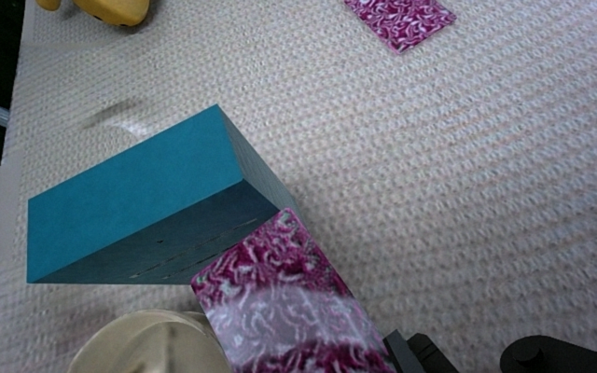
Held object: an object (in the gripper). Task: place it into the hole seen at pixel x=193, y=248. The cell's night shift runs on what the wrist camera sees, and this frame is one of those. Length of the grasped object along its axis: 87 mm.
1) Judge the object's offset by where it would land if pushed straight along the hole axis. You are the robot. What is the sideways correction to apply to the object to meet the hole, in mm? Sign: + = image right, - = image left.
-20 mm
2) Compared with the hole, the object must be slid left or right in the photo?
Left
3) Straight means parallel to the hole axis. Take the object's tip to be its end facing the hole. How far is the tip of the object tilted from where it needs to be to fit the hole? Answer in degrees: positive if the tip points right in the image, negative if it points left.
-12.2°
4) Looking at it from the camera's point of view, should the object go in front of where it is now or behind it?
behind
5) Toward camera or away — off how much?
6 mm toward the camera.
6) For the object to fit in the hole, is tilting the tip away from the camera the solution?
No
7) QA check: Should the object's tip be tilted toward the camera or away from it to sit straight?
The tip should be tilted 3.6° toward the camera.
